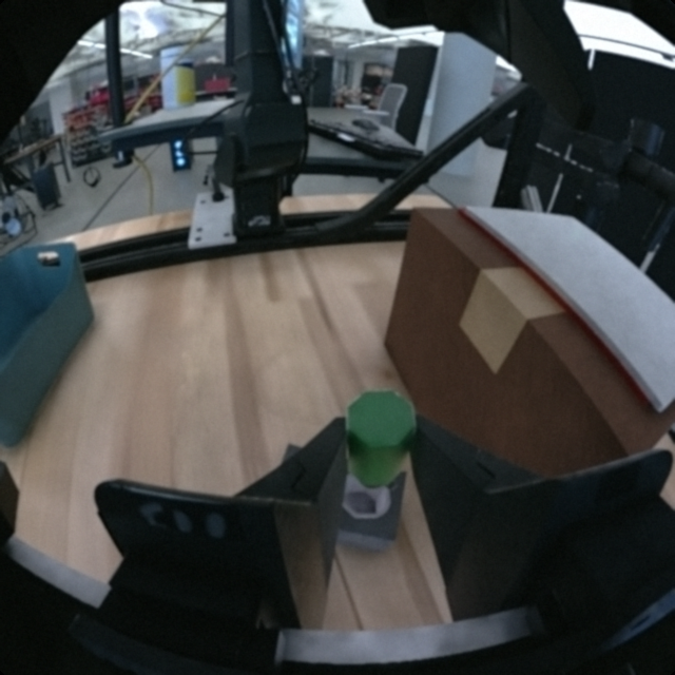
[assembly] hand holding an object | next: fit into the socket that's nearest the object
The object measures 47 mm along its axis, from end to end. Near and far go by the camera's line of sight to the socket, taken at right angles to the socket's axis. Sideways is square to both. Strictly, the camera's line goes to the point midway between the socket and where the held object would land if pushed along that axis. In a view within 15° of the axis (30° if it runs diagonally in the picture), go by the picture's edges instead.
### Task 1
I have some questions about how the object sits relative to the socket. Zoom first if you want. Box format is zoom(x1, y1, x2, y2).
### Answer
zoom(310, 370, 460, 520)
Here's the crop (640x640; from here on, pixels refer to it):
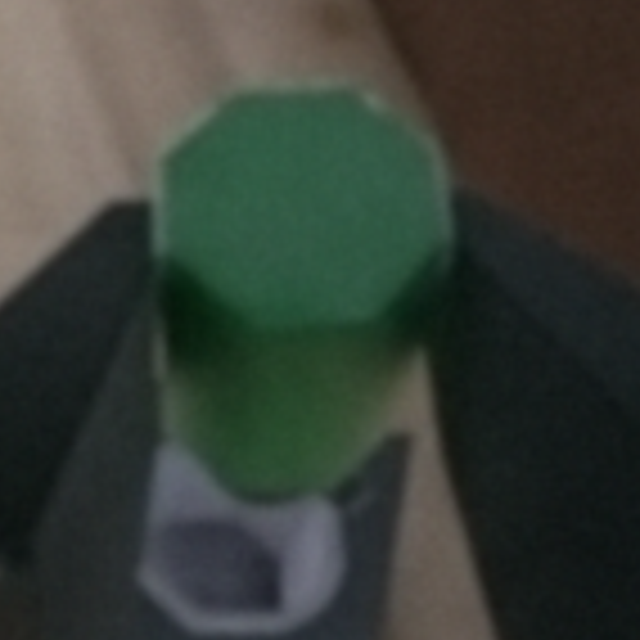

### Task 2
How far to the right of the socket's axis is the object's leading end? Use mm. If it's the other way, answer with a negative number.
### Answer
-0.3

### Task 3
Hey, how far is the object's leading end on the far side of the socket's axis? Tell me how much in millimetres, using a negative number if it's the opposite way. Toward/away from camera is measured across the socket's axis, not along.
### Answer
-1.7

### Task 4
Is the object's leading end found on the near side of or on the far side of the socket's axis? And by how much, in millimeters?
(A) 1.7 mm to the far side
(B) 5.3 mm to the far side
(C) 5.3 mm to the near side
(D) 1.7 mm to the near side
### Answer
D

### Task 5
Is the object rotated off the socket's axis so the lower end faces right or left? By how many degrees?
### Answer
Right, 5.8 deg

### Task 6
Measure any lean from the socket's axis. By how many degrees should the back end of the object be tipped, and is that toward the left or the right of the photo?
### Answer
5.8°, toward the right.
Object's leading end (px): [270, 446]
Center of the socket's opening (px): [234, 530]
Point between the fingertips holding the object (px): [286, 259]
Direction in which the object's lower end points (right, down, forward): [0.04, 0.71, 0.70]
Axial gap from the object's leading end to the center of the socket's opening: 31.3 mm
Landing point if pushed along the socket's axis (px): [226, 541]
